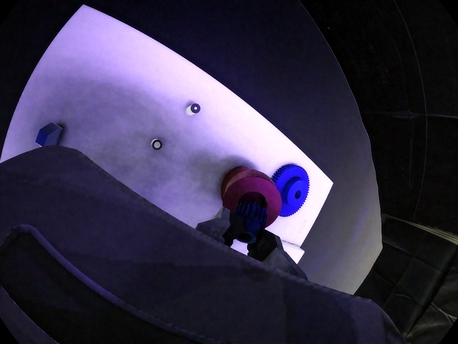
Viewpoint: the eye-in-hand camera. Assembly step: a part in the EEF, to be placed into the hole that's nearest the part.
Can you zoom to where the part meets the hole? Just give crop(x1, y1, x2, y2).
crop(200, 160, 300, 260)
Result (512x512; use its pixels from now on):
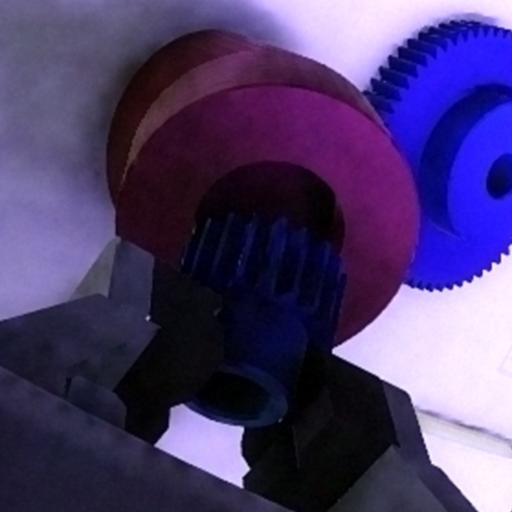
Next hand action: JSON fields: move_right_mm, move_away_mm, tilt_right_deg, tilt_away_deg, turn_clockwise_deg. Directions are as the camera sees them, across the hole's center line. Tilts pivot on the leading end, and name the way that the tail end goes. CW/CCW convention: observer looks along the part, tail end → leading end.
{"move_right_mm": 1.3, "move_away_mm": 3.6, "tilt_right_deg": 18, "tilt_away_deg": -25, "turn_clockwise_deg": 0}
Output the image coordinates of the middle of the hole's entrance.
[268, 233]
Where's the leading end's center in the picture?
[265, 267]
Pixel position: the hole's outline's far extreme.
[278, 300]
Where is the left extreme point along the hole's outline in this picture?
[192, 244]
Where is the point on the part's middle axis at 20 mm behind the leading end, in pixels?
[229, 393]
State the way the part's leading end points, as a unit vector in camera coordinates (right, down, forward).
[0.29, -0.63, 0.72]
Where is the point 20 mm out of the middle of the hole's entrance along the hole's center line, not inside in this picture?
[277, 289]
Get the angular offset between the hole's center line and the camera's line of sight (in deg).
23°
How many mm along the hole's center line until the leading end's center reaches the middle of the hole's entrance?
20.1 mm
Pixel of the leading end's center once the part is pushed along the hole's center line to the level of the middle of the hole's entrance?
[257, 213]
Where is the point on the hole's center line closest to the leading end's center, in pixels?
[277, 290]
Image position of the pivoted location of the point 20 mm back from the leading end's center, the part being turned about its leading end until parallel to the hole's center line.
[274, 340]
